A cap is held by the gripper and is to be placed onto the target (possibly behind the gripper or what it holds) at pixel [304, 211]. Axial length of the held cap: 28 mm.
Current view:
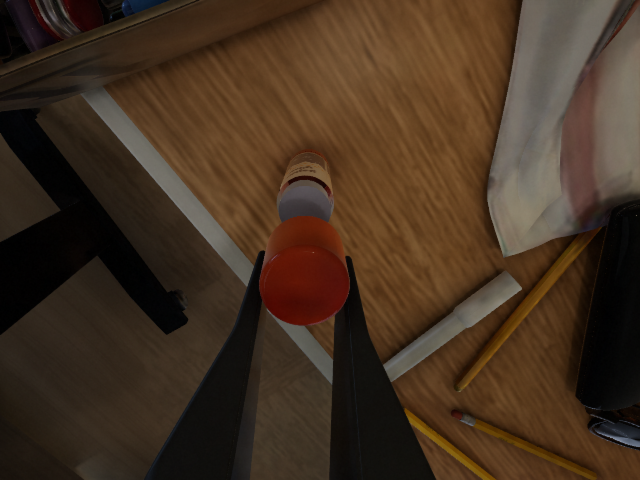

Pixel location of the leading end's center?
(304, 251)
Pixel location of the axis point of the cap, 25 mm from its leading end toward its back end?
(306, 285)
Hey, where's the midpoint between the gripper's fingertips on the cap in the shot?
(308, 262)
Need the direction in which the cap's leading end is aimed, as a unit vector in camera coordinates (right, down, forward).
[-0.05, -0.37, 0.93]
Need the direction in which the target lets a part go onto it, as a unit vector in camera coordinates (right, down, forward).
[-0.03, -0.36, 0.93]
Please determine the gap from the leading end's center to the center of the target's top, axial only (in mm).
31.6 mm
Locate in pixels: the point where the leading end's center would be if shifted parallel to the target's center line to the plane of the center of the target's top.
(305, 222)
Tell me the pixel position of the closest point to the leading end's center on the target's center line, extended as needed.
(304, 238)
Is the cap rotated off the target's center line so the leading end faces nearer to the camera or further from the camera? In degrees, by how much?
0°
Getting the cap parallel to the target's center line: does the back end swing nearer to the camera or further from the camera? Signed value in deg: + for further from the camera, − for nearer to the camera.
0
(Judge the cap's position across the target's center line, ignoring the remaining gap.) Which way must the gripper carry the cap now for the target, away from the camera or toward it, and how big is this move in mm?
Toward the camera, 5.0 mm.
